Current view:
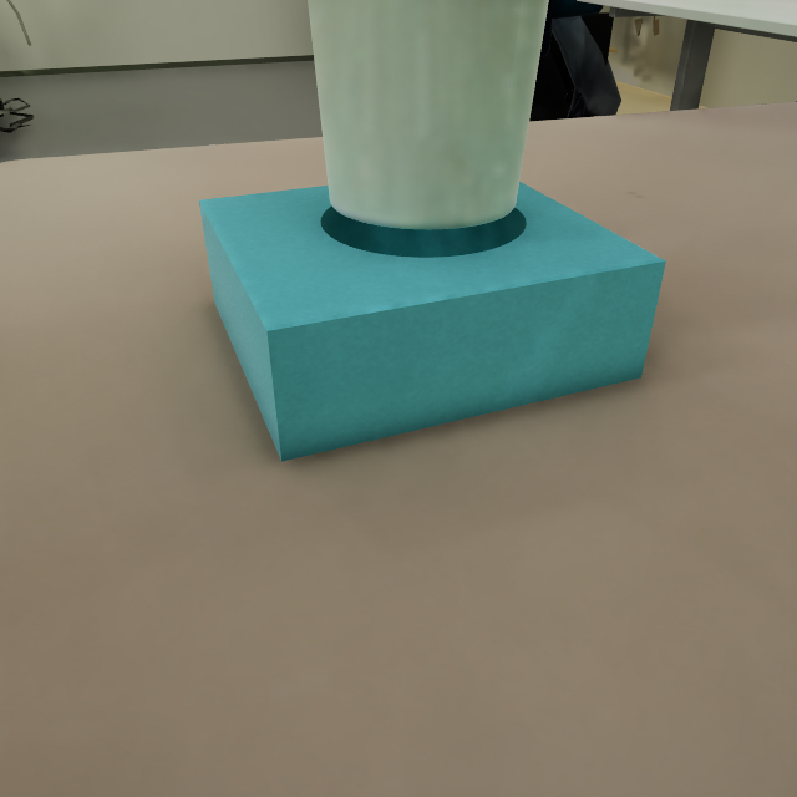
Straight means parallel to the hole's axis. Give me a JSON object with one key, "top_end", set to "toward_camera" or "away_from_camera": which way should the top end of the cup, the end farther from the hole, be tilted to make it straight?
{"top_end": "toward_camera"}
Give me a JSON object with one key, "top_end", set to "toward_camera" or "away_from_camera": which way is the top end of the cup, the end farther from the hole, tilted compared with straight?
{"top_end": "away_from_camera"}
